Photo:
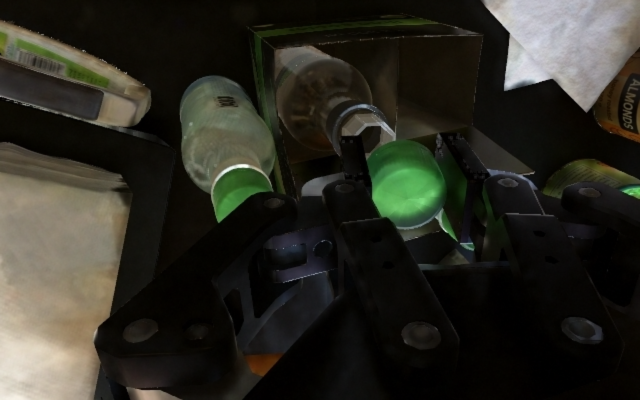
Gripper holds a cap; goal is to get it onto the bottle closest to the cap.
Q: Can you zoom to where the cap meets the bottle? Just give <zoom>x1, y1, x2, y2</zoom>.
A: <zoom>260, 60, 450, 250</zoom>
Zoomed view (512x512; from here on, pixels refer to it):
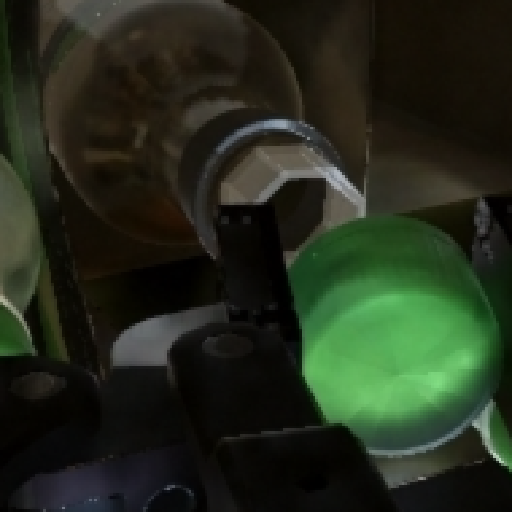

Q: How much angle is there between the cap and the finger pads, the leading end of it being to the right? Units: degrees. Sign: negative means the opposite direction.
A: 0

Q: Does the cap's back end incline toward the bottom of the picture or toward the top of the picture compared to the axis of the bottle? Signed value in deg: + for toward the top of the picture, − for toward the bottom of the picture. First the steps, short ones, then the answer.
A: Leading end at (376, 305)
10 mm back along its center line: (389, 345)
If it were straight, that would be at (409, 335)
The difference has a component of 9.0 px toward the bottom of the picture
At about 7.55 px/mm, that's 9.0 / 7.55 = 1.2 mm
Its back end leans asin(1.2 / 10) = 7° that way, so its leading end points toward the top of the picture
=> -7

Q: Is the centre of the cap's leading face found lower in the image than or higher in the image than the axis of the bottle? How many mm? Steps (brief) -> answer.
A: Leading end at (376, 305), bottle at (306, 230)
Gap along the axis ≈ 34.0 mm
Pushed straight on, it lands at (285, 223)
Its miss has a component of 8.6 px toward the top of the picture
Scale that way ≈ 6.3 px/mm
Offset = 8.6 / 6.3 = 1.4 mm
=> 1.4 mm higher

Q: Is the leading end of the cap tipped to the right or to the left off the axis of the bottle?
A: Right

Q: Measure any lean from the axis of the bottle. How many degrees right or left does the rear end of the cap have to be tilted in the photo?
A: 14° right.

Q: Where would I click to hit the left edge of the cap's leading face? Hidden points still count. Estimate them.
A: (276, 303)

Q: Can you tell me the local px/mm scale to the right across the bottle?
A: 6.2
